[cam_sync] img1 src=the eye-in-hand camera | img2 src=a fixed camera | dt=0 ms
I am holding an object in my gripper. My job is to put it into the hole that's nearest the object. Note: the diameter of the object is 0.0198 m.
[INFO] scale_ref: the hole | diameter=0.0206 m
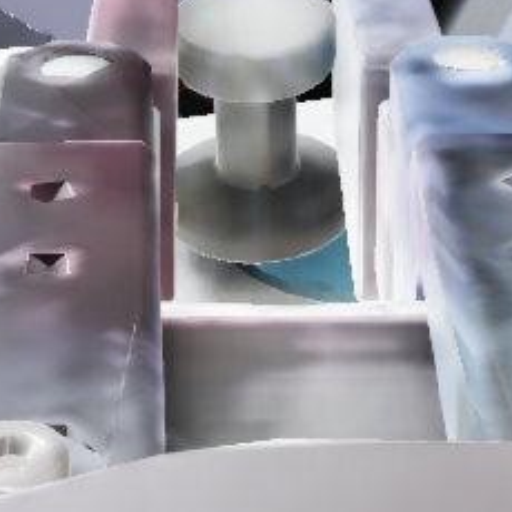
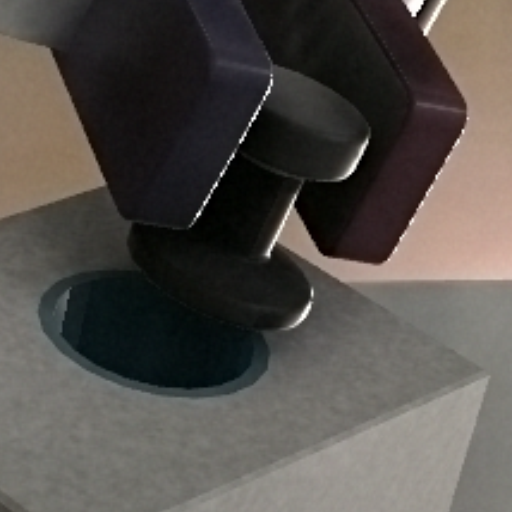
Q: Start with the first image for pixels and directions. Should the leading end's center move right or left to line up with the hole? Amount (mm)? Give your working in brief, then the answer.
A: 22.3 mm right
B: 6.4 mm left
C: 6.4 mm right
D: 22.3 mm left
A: Leading end at [258, 206], hole at [318, 228]
Gap along the axis ≈ 4.0 mm
Pushed straight in, it lands at [251, 239]
Its miss has a component of 63.0 px left
Scale that way ≈ 9.78 px/mm
Offset = 63.0 / 9.78 = 6.4 mm
Final answer: C

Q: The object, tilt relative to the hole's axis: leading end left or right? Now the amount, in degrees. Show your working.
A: Leading end at [258, 206]
20 mm back along its center line: [253, 32]
If it were straight, that would be at [295, 34]
The difference has a component of 41.4 px left
At about 10.41 px/mm, that's 41.4 / 10.41 = 4.0 mm
Its back end leans asin(4.0 / 20) = 12° that way, so its leading end points right
Final answer: right, 12 degrees

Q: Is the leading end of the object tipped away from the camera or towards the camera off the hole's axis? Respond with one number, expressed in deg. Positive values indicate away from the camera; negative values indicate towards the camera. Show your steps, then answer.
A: If it were straight, the object would be seen about 56° from end-on
It's seen about 55° from end-on
Its back end leans 56 - 55 = 1° towards the camera, so its leading end points away from the camera
Final answer: 1

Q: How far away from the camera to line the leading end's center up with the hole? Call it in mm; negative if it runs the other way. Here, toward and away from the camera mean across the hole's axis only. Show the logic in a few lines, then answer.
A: The first image: leading end at [258, 206], hole at [318, 228]
The second image: leading end at [212, 280], hole at [153, 331]
Let g be the gap along the axis, d the offset away from the first image's camera, and s the offset to the right in the first image
s ≈ -6.4 mm
In the first image it looks 0.7 mm out along the axis: 0.83 g + 0.56 d + 0.01 s = 0.7
In the second image it looks 6.6 mm out along the axis: 0.87 g - 0.48 d - 0.16 s = 6.6
Solving: g = 3.9 mm, d = -4.5 mm
Final answer: 4.5
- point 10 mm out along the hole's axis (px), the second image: [173, 247]
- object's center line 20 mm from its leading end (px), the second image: [290, 114]
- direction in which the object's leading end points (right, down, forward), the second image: [-0.33, 0.87, 0.36]
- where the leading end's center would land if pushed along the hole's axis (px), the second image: [204, 312]
